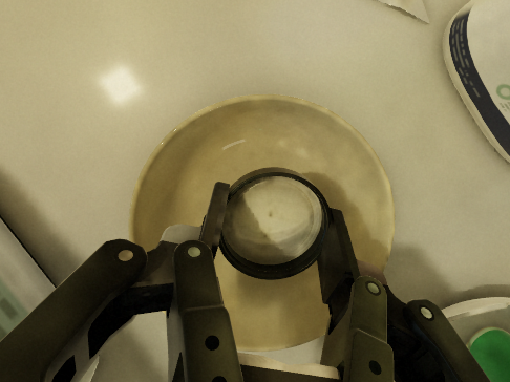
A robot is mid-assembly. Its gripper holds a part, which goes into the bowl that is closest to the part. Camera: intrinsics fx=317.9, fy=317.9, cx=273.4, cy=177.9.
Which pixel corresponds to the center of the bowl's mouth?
x=267, y=231

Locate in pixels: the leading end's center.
x=272, y=218

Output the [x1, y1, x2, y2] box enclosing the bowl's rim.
[134, 99, 390, 347]

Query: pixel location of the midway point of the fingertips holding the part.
x=274, y=207

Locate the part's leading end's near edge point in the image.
x=256, y=167

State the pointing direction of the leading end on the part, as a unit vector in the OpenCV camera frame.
[-0.09, -0.24, 0.97]

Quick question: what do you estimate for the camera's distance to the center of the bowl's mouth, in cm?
17.4 cm

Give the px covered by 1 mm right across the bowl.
1.9

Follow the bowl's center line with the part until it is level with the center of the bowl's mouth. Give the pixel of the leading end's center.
x=268, y=207

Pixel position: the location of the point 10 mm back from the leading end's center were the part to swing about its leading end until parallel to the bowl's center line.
x=274, y=224

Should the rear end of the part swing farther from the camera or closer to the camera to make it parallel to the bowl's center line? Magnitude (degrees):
4° closer

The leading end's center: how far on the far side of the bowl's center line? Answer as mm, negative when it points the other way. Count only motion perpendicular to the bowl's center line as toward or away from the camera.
-12.8

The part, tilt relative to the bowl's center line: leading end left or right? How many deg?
2° right

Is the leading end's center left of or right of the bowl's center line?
right

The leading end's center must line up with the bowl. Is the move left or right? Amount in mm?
4.3 mm left
